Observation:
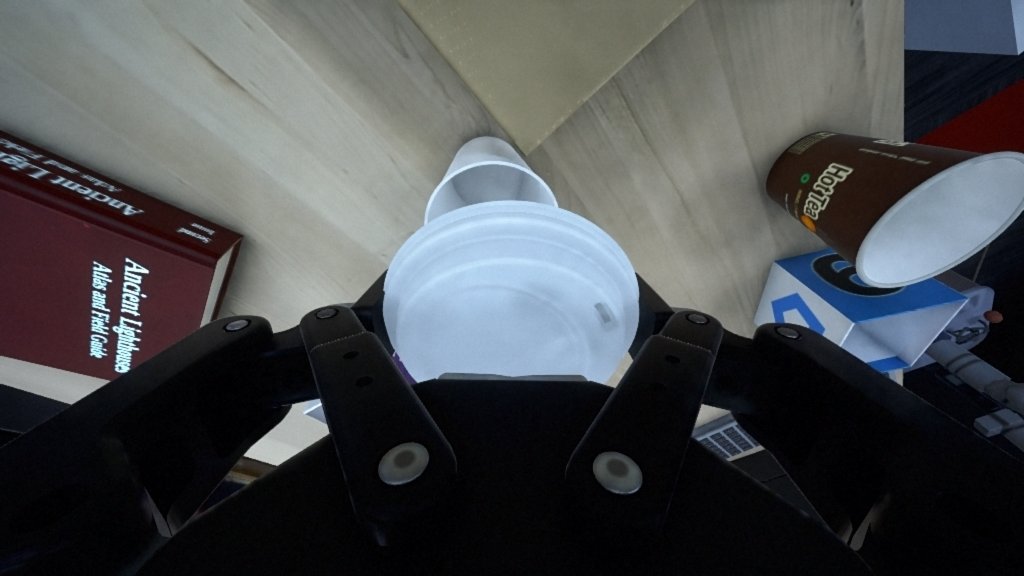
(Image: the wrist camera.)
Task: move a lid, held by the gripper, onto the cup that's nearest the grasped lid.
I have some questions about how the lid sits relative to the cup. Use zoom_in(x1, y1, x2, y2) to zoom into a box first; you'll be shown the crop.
zoom_in(350, 0, 800, 450)
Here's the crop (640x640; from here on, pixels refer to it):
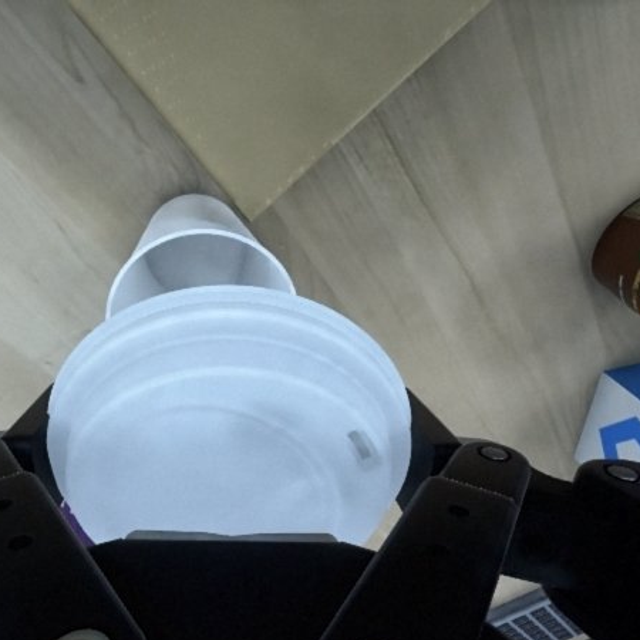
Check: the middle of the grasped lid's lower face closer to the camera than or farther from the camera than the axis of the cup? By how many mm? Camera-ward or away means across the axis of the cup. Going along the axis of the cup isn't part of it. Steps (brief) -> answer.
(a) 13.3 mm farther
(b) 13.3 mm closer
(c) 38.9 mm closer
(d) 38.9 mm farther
Leading end at (229, 453), cup at (204, 326)
Gap along the axis ≈ 88.3 mm
Pushed straight on, it lands at (208, 294)
Its miss has a component of 31.2 px closer to the camera
Scale that way ≈ 2.35 px/mm
Offset = 31.2 / 2.35 = 13.3 mm
Answer: b
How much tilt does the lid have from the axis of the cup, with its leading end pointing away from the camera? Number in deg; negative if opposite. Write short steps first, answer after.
If it were straight, the lid would be seen about 44° from end-on
It's seen about 43° from end-on
Its rear end leans 44 - 43 = 1° closer to the camera, so its leading end points farther from the camera
Answer: 1
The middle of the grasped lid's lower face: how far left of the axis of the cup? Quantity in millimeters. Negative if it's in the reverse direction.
-2.9
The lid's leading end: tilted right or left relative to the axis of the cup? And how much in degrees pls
Right, 6°
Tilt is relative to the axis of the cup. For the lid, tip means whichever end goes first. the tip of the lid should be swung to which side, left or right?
left
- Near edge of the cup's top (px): (192, 228)
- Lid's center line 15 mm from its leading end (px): (228, 502)
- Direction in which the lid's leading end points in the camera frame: [0.01, -0.61, 0.79]
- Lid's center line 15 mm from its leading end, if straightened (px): (235, 502)
